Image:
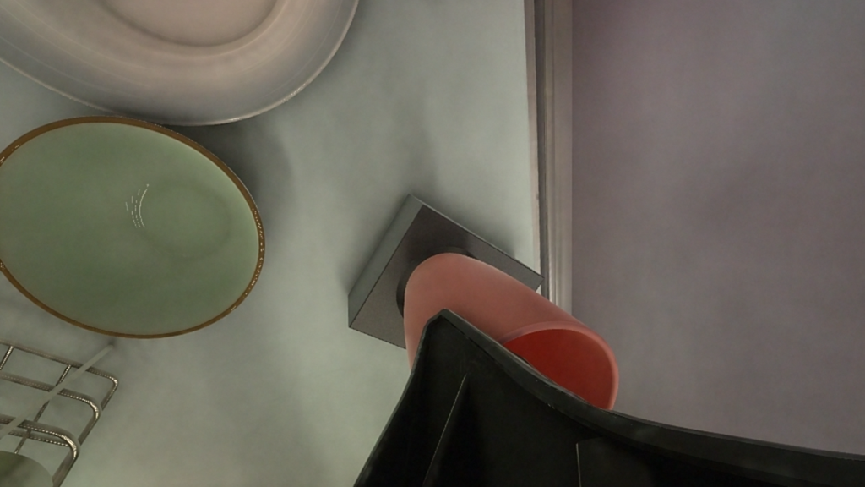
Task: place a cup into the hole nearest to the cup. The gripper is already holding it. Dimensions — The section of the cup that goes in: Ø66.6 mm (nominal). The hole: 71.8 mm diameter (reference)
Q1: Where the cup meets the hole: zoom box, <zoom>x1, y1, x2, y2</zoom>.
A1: <zoom>330, 190, 520, 380</zoom>
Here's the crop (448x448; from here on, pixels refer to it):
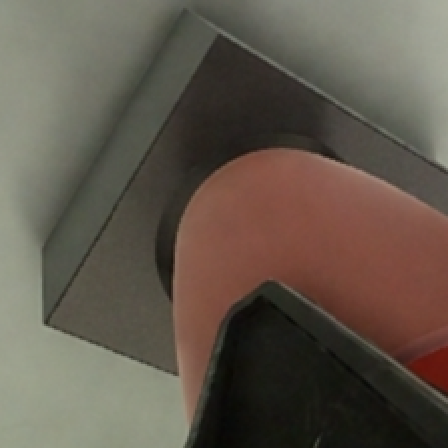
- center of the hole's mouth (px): [266, 240]
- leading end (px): [268, 235]
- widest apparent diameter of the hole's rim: 224 px
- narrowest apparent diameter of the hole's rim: 193 px
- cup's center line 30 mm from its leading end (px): [303, 288]
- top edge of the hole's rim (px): [267, 133]
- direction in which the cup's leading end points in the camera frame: [-0.26, -0.30, 0.92]
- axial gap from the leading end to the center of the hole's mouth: 20.8 mm
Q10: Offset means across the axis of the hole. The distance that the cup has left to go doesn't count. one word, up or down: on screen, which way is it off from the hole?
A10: up
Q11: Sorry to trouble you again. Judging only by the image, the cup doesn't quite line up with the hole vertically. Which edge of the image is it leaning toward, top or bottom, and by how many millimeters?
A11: Top, 12.4 mm
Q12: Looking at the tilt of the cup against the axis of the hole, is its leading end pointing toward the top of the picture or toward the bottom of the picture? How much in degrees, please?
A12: up, 1 degree
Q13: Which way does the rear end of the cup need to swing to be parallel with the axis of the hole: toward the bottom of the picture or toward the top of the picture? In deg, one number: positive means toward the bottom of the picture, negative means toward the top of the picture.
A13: -1
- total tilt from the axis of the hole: 1 degree
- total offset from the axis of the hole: 13.7 mm
